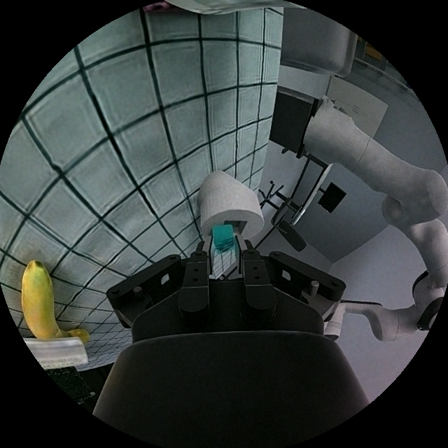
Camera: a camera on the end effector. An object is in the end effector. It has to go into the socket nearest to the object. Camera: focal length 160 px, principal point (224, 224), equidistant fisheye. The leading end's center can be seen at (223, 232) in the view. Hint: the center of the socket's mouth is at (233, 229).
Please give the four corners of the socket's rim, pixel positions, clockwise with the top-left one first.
(224, 220), (247, 220), (239, 236), (219, 236)
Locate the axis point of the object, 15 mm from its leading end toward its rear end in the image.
(224, 244)
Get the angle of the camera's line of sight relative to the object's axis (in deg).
59 degrees
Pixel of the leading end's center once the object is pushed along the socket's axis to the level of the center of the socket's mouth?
(223, 231)
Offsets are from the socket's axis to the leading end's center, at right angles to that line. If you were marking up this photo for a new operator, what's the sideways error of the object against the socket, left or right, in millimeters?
Left, 10.3 mm
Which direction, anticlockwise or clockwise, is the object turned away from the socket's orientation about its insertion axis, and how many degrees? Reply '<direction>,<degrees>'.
anticlockwise,16
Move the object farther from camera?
No
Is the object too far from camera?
Yes
